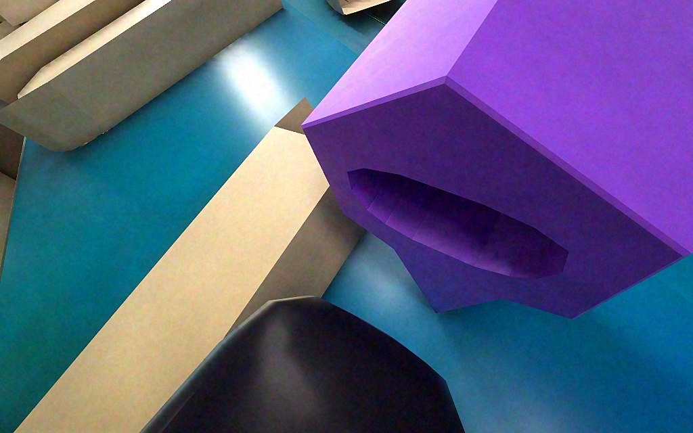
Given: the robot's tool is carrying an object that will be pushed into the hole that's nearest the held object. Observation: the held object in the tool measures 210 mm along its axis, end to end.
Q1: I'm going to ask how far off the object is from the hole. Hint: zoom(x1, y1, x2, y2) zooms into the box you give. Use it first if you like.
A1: zoom(260, 43, 650, 433)
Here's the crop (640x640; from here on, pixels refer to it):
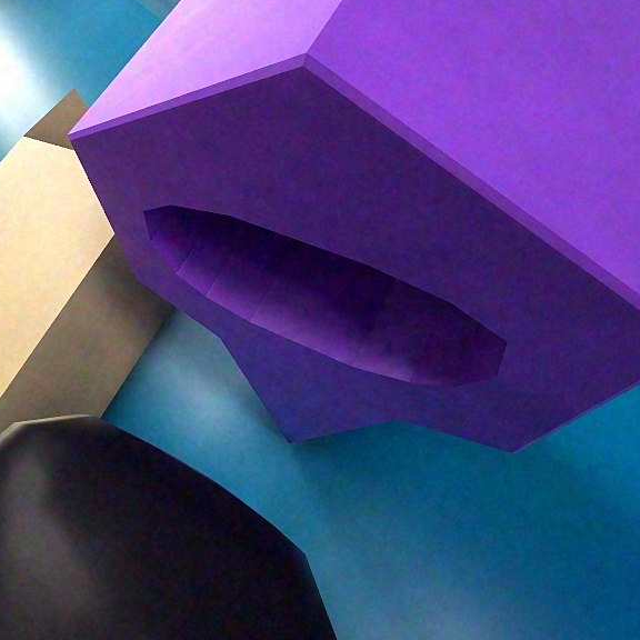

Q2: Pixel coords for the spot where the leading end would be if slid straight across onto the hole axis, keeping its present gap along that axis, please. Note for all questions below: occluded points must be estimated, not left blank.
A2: (192, 481)

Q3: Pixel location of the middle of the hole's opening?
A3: (294, 299)

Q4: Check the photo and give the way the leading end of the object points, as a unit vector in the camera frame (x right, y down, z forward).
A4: [0.57, -0.65, 0.51]

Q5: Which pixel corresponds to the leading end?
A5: (189, 480)

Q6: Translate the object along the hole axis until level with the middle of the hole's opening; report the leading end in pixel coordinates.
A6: (292, 298)

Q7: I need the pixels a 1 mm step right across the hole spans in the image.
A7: 6.7

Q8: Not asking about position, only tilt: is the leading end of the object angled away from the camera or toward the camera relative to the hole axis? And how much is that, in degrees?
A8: Away, 14°

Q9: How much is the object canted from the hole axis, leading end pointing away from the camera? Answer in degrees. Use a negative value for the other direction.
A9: +14

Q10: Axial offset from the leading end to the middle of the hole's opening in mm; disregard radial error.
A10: 31.3 mm
